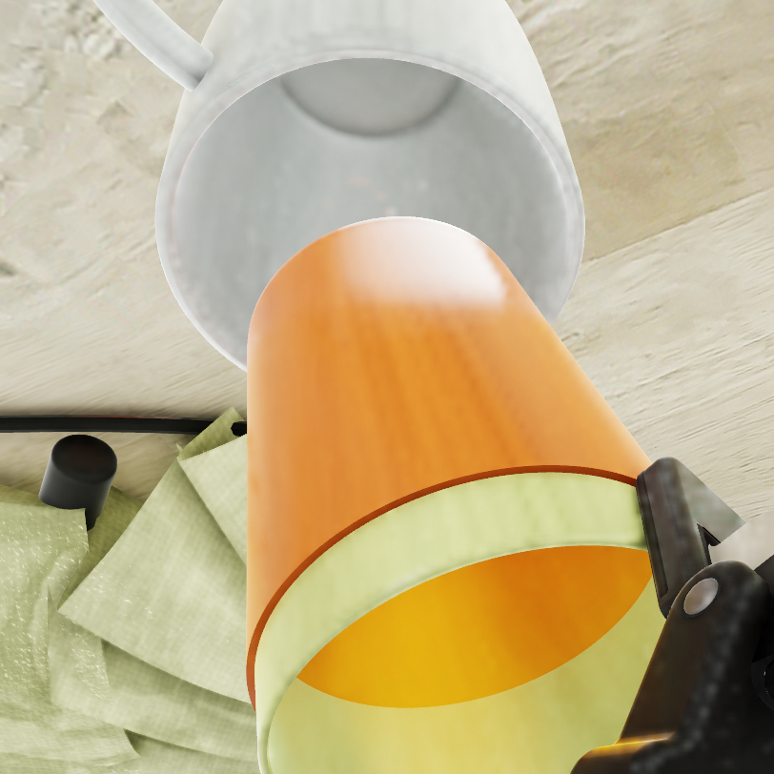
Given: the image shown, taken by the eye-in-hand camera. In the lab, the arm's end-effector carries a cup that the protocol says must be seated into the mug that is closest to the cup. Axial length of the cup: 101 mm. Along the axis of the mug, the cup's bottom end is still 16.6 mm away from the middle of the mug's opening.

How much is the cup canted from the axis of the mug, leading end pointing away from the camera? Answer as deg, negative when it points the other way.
3
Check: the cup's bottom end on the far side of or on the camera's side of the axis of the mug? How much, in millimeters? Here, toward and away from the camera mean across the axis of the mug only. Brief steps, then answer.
Leading end at (386, 335), mug at (375, 252)
Gap along the axis ≈ 16.6 mm
Pushed straight in, it lands at (385, 289)
Its miss has a component of 37.4 px away from the camera
Scale that way ≈ 3.75 px/mm
Offset = 37.4 / 3.75 = 10.0 mm
=> 10.0 mm to the far side
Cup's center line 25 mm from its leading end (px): (410, 407)
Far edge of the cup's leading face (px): (391, 437)
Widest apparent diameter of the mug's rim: 401 px
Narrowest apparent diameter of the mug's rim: 340 px
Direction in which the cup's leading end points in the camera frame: [-0.26, -0.68, 0.69]
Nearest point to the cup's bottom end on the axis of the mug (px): (376, 297)
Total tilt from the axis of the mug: 10°
